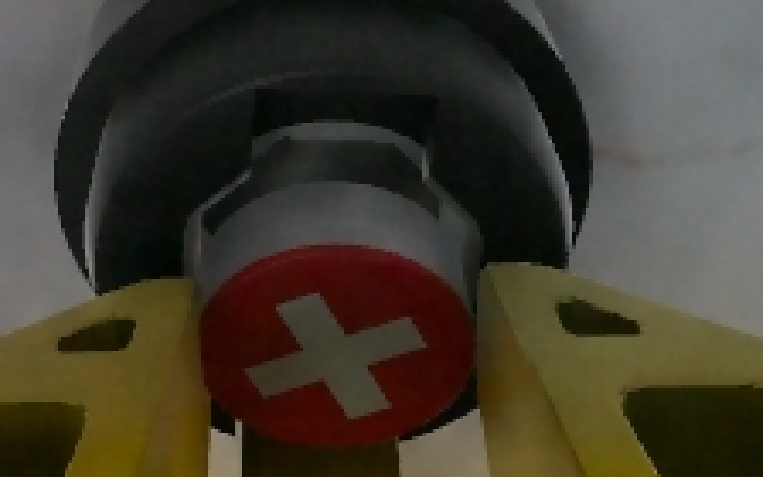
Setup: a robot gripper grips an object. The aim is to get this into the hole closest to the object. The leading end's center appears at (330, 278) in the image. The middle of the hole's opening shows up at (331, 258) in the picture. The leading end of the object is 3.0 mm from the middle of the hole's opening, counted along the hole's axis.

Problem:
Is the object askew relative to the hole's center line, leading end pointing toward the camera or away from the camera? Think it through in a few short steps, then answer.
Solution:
If it were straight, the object would be seen about 41° from end-on
It's seen about 47° from end-on
Its back end leans 47 - 41 = 6° away from the camera, so its leading end points toward the camera
So: toward

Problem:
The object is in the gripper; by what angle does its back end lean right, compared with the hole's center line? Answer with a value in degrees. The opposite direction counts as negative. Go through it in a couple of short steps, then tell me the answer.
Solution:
Leading end at (330, 278)
10 mm back along its center line: (335, 379)
If it were straight, that would be at (338, 369)
The difference has a component of 3.9 px left
At about 13.13 px/mm, that's 3.9 / 13.13 = 0.3 mm
Its back end leans asin(0.3 / 10) = 2° that way, so its leading end points right
So: -2
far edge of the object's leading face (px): (339, 368)
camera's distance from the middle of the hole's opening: 10.7 cm
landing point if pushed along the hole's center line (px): (328, 254)
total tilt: 6°
